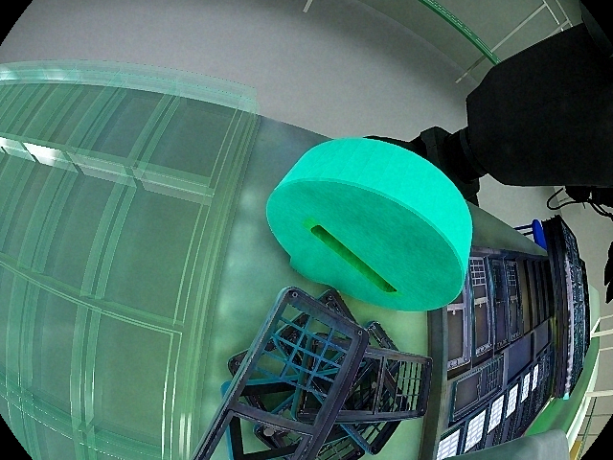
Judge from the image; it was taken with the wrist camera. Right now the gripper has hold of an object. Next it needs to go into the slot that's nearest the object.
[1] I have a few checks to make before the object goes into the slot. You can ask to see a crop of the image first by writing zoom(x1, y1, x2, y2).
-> zoom(210, 130, 540, 460)
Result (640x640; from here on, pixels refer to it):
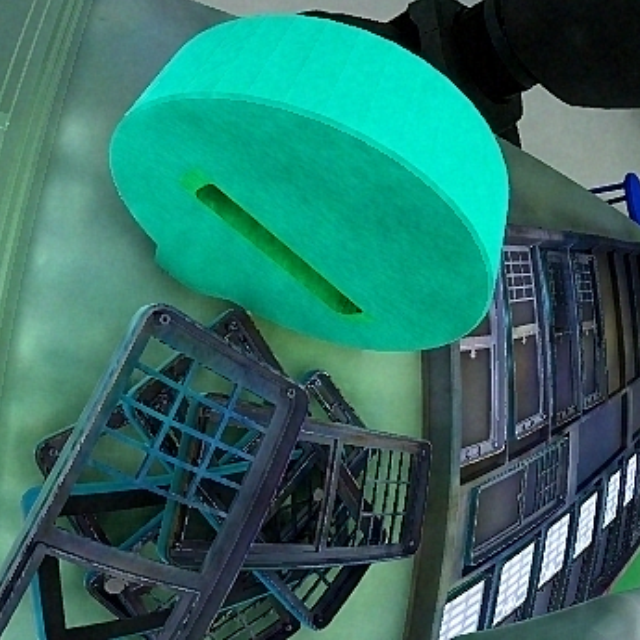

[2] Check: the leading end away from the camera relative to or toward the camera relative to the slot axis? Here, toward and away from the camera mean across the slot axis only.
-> away

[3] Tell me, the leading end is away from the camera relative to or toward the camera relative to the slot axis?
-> away

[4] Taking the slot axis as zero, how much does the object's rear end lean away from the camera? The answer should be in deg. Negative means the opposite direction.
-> -1

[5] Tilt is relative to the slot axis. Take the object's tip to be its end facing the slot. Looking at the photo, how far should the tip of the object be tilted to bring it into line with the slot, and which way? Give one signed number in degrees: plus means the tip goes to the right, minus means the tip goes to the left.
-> 5°

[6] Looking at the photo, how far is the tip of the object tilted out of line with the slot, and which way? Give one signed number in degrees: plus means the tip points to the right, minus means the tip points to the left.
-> -5°

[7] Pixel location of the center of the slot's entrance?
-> (283, 256)

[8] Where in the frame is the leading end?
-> (236, 349)

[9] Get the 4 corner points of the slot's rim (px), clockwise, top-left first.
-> (191, 192), (211, 182), (364, 312), (339, 314)

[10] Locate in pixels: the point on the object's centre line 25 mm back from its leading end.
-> (195, 440)

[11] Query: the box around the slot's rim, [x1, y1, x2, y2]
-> [191, 182, 364, 314]

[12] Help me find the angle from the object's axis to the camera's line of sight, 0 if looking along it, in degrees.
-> 76

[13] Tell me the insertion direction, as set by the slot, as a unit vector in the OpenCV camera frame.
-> [0.48, -0.75, 0.45]

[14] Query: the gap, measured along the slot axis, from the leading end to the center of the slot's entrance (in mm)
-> 26.4

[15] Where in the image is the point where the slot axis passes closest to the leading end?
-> (239, 345)

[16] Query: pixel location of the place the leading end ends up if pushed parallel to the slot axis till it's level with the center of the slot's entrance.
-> (279, 264)
